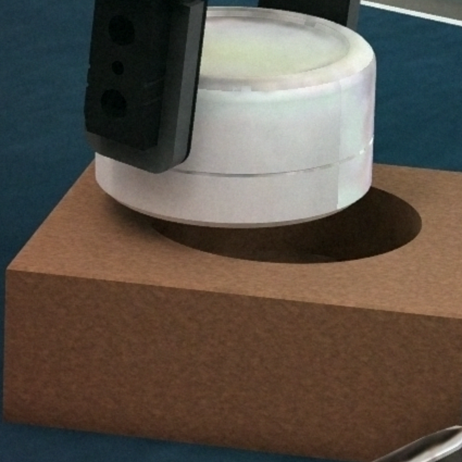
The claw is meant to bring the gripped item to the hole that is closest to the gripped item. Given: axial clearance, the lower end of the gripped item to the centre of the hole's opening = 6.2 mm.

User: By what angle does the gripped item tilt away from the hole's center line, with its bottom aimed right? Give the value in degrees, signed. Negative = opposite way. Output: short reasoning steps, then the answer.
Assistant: Bottom at (233, 182)
30 mm back along its center line: (236, 49)
If it were straight, that would be at (239, 49)
The difference has a component of 2.8 px left
At about 4.7 px/mm, that's 2.8 / 4.7 = 0.6 mm
Its top leans asin(0.6 / 30) = 1° that way, so its bottom points right
=> 1
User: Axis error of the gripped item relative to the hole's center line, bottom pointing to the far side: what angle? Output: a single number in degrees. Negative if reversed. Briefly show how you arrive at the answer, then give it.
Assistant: If it were straight, the gripped item would be seen about 71° from end-on
It's seen about 70° from end-on
Its top leans 71 - 70 = 1° to the near side, so its bottom points to the far side
=> 1
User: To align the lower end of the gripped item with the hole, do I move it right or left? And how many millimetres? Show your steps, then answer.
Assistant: Bottom at (233, 182), hole at (283, 215)
Gap along the axis ≈ 6.2 mm
Pushed straight in, it lands at (232, 209)
Its miss has a component of 51.0 px left
Scale that way ≈ 4.62 px/mm
Offset = 51.0 / 4.62 = 11.0 mm
=> Right, 11.0 mm
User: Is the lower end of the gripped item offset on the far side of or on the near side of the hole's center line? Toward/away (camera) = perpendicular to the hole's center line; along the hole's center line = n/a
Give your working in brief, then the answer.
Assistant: Bottom at (233, 182), hole at (283, 215)
Gap along the axis ≈ 6.2 mm
Pushed straight in, it lands at (232, 209)
Its miss has a component of 3.4 px to the far side
Scale that way ≈ 1.51 px/mm
Offset = 3.4 / 1.51 = 2.3 mm
=> Far side
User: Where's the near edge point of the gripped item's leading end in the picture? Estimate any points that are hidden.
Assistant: (230, 230)
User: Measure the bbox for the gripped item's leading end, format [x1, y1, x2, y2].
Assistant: [96, 138, 368, 230]
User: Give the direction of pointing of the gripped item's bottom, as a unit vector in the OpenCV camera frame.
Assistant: [-0.04, 0.94, 0.33]
